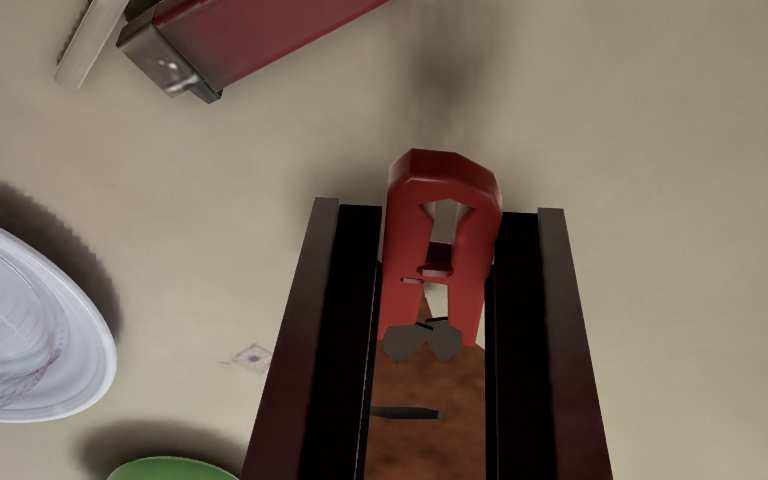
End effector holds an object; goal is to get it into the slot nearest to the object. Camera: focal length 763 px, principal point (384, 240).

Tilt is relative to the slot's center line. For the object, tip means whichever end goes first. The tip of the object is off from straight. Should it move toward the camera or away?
toward

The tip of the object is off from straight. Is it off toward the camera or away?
away

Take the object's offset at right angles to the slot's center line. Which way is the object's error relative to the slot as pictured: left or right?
Right

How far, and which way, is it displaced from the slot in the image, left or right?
2 mm right

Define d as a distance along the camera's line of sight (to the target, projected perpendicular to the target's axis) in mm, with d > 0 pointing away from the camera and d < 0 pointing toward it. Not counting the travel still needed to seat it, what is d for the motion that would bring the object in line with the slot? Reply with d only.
-5
